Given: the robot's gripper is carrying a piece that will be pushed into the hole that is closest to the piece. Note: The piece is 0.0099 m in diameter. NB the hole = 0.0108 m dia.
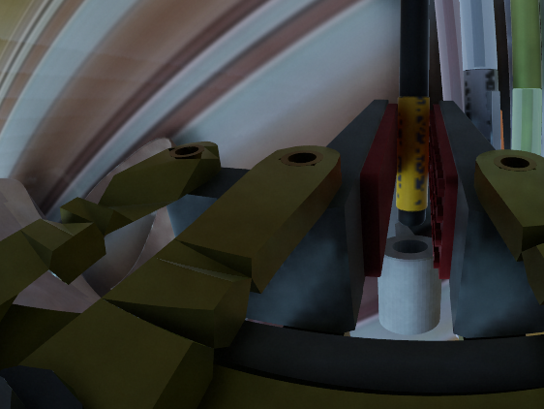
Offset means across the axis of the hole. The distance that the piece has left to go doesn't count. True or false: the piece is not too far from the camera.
False

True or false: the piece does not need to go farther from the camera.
True

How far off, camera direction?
8.9 mm too far from the camera.
